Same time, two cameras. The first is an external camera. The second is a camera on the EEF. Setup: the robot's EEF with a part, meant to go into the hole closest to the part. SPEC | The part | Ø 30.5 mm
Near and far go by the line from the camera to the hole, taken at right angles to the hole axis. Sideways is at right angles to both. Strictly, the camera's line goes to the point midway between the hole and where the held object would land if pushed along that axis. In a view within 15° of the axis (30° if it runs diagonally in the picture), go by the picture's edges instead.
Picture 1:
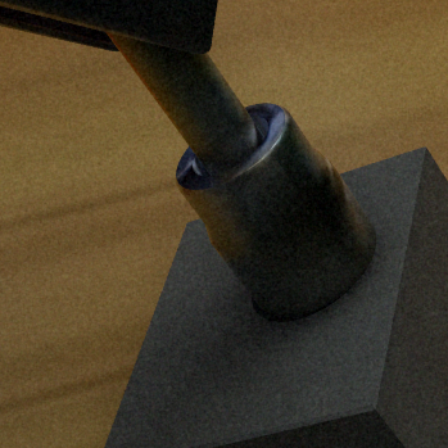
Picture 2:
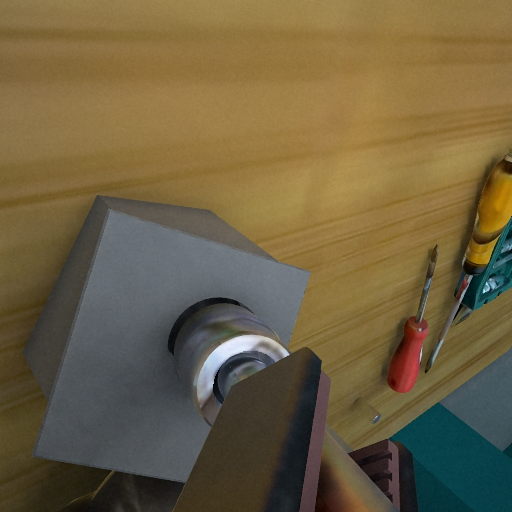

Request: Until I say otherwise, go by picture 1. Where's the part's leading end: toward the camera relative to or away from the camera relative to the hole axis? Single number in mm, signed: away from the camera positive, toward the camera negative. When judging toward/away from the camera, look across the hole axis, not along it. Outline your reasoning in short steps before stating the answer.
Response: Picture 1: leading end at (316, 266), hole at (312, 267)
Picture 2: leading end at (221, 349), hole at (217, 345)
Let g be the gap along the axis, d the offset away from picture 1's camera, and s the offset to the right in picture 1
s ≈ 0.9 mm
In picture 1 it looks -0.4 mm out along the axis: 0.84 g + 0.55 d = -0.4
In picture 2 it looks 1.9 mm out along the axis: 0.31 g - 0.92 d + 0.25 s = 1.9
Solving: g = 0.6 mm, d = -1.6 mm
Answer: -1.6
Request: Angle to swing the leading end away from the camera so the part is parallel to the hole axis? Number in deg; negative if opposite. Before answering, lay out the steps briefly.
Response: Leading end at (316, 266)
50 mm back along its center line: (192, 93)
If it were straight, that would be at (190, 96)
The difference has a component of 1.1 px away from the camera
At about 2.12 px/mm, that's 1.1 / 2.12 = 0.5 mm
Its rear end leans asin(0.5 / 50) = 1° that way, so its leading end points toward the camera
Answer: 1
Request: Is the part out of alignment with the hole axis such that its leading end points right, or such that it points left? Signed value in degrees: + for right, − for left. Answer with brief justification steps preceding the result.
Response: Leading end at (316, 266)
50 mm back along its center line: (192, 93)
If it were straight, that would be at (190, 96)
The difference has a component of 3.9 px right
At about 5.06 px/mm, that's 3.9 / 5.06 = 0.8 mm
Its rear end leans asin(0.8 / 50) = 1° that way, so its leading end points left
Answer: -1
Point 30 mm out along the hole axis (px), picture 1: (239, 170)
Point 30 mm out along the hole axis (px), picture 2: (236, 375)
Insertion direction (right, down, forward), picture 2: [-0.25, -0.08, 0.97]
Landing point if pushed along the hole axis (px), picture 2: (221, 349)
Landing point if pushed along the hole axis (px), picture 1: (318, 267)
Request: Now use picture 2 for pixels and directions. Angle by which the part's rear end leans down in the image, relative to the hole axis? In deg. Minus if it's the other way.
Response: -1
